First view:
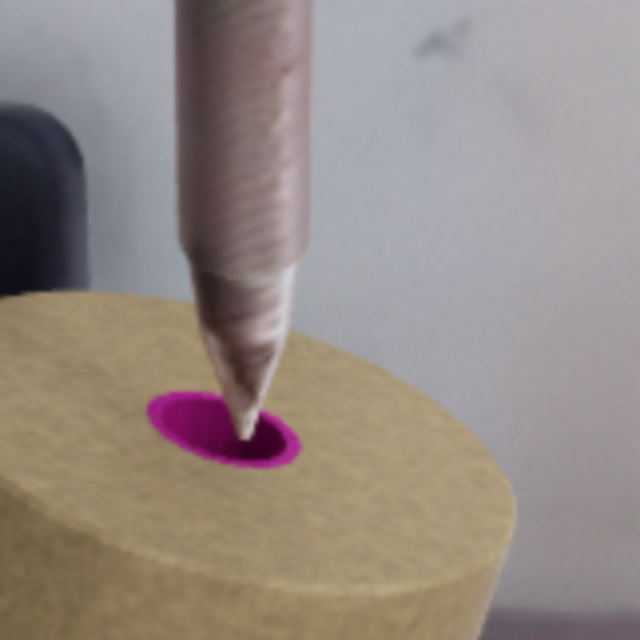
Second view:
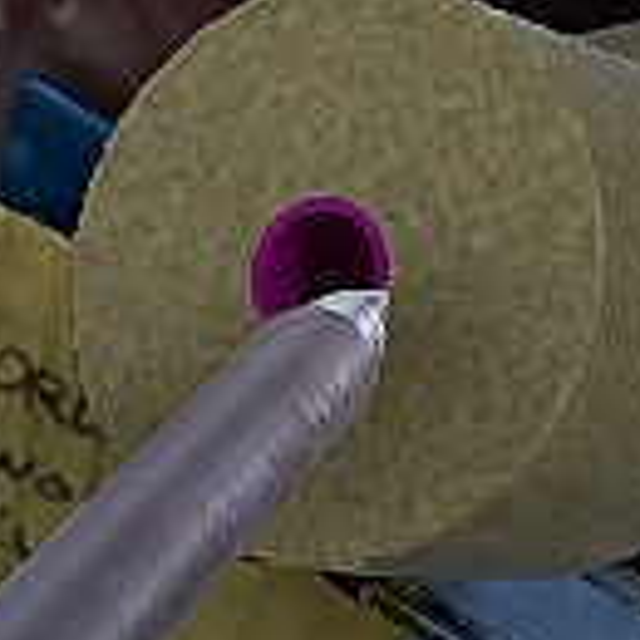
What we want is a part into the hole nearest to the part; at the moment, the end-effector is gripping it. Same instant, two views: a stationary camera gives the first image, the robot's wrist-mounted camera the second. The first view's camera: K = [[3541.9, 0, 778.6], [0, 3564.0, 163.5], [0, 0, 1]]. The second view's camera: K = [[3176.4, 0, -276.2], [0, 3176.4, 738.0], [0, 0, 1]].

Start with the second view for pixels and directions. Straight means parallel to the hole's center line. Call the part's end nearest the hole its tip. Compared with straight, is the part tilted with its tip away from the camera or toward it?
It's tilted with its tip away from the camera.

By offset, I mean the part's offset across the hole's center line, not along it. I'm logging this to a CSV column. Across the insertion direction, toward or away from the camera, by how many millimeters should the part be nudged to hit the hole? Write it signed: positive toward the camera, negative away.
-7.9

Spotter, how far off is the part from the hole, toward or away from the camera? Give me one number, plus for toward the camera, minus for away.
+7.9 mm

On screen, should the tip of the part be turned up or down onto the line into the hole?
down

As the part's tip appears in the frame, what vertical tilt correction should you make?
Tip tilted down

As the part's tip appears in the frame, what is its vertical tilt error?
Tip tilted up

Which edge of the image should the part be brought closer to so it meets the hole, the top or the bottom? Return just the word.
top

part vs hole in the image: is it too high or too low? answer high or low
low

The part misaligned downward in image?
Yes
